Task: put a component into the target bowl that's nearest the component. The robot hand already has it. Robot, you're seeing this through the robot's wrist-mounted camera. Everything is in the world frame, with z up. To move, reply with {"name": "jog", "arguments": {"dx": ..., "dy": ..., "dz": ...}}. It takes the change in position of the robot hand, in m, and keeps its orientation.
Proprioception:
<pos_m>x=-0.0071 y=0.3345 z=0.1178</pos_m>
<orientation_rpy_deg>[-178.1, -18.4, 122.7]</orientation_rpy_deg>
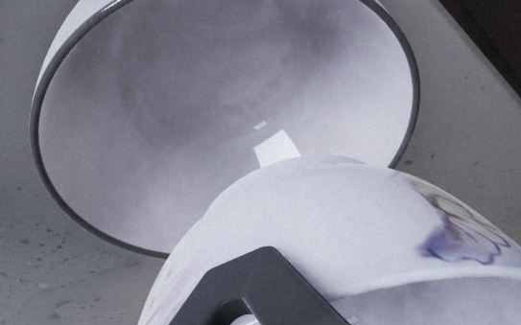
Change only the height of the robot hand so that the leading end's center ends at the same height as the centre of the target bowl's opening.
{"name": "jog", "arguments": {"dx": 0.0000, "dy": 0.0000, "dz": -0.0190}}
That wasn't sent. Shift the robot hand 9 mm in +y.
{"name": "jog", "arguments": {"dx": 0.0000, "dy": 0.0090, "dz": 0.0000}}
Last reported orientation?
[-178.1, -18.4, 122.7]
